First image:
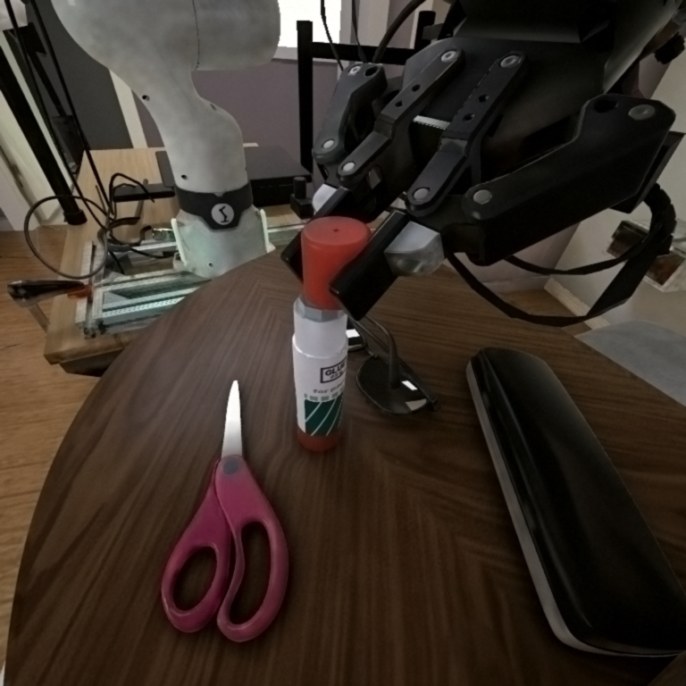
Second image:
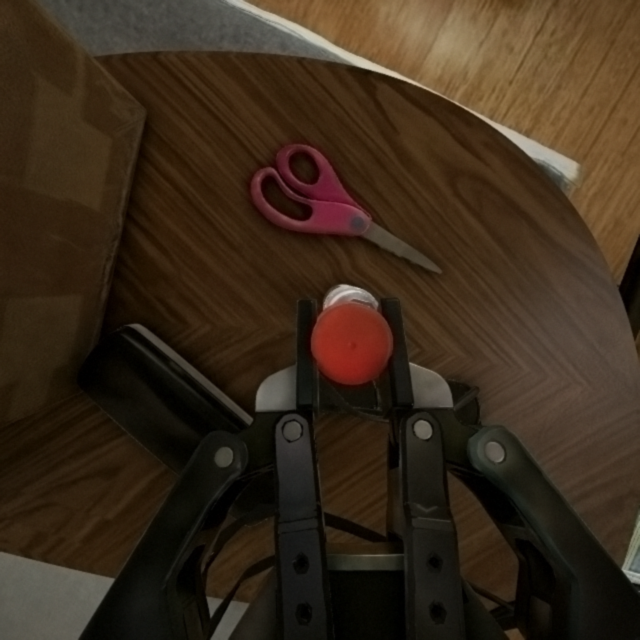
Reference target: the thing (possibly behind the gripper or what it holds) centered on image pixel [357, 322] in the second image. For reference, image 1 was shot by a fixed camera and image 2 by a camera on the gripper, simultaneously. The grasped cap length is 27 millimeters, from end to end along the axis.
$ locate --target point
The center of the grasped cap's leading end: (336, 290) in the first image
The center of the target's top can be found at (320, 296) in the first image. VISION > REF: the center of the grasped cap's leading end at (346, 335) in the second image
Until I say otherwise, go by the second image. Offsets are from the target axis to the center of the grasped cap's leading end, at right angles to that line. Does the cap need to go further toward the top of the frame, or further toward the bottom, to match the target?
Further toward the top
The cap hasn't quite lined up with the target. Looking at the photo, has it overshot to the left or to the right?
It has overshot to the left.
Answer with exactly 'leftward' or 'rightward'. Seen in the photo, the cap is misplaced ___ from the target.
leftward
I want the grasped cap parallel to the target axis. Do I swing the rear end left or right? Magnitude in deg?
1 degree right
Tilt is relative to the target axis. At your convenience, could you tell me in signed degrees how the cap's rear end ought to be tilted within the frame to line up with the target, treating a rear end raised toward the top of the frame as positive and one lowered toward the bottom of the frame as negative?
-3°
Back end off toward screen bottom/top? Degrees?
Toward screen top, 3°
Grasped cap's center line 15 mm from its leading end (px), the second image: (349, 340)
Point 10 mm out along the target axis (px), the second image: (359, 325)
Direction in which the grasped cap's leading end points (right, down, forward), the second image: [0.01, -0.08, 1.00]
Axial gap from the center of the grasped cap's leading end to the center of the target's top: 3.4 mm
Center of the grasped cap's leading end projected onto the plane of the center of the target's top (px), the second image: (346, 333)
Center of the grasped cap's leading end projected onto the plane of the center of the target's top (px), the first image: (335, 297)
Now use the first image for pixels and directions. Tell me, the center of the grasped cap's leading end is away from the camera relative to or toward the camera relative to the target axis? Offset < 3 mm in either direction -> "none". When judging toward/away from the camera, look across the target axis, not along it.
none
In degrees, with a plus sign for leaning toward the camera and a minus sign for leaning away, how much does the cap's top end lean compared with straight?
+2°
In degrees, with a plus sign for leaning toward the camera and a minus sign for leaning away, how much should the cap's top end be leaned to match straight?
-2°
